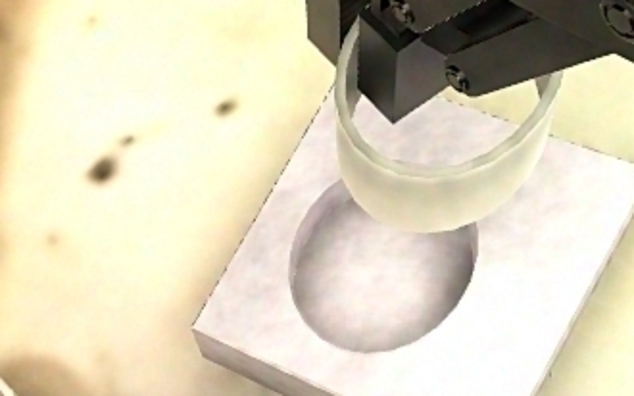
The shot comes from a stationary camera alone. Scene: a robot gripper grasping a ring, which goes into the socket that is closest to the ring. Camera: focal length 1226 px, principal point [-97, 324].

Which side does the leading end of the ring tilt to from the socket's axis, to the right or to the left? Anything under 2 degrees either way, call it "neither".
neither

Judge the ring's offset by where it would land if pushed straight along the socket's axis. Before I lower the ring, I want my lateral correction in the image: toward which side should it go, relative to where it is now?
The left.

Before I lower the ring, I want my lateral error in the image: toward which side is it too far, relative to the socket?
The right.

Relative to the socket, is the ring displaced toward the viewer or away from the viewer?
Away from the viewer

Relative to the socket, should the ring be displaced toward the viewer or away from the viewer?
Toward the viewer

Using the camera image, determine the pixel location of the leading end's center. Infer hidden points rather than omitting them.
[441, 126]

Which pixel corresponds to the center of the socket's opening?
[381, 254]

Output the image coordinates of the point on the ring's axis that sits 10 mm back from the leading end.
[445, 92]

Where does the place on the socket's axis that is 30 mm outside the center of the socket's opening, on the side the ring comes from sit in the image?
[382, 176]

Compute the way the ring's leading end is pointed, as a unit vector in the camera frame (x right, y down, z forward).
[0.34, 0.34, 0.88]

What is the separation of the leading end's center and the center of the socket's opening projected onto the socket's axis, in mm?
32.0

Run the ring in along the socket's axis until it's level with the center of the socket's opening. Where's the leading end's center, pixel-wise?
[432, 217]
